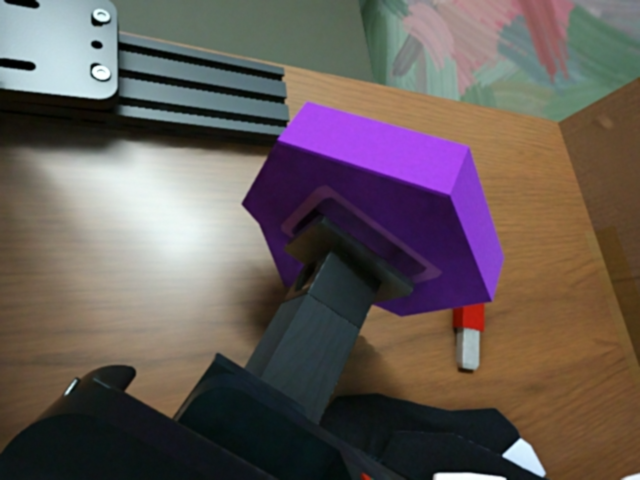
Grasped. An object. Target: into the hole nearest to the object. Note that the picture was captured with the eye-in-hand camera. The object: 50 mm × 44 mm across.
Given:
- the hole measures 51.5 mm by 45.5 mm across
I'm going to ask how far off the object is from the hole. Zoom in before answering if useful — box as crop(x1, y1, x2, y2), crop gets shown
crop(230, 200, 480, 450)
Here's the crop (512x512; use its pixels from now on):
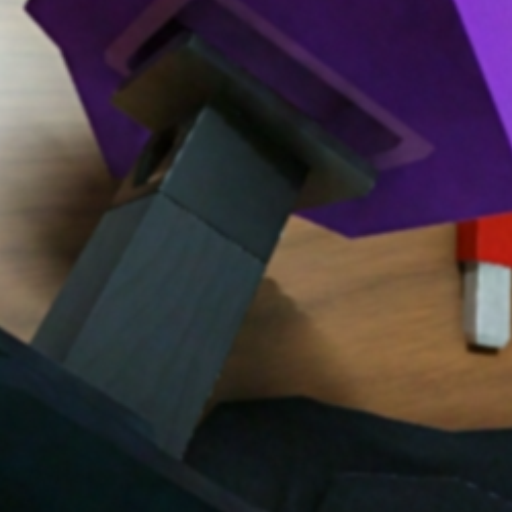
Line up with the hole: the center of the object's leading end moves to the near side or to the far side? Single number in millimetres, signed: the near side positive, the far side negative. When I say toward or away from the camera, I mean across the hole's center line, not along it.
+5
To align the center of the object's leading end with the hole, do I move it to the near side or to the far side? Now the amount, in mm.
5 mm to the near side
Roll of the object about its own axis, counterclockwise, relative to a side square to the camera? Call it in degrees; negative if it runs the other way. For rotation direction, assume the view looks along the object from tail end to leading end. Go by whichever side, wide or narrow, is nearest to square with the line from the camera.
-18.4
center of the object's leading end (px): [240, 123]
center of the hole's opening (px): [251, 100]
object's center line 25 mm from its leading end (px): [189, 220]
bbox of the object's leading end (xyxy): [115, 22, 388, 199]
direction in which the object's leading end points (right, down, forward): [0.45, -0.77, 0.46]
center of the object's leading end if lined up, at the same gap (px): [244, 114]
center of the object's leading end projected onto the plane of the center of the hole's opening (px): [247, 109]
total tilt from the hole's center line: 0.1°
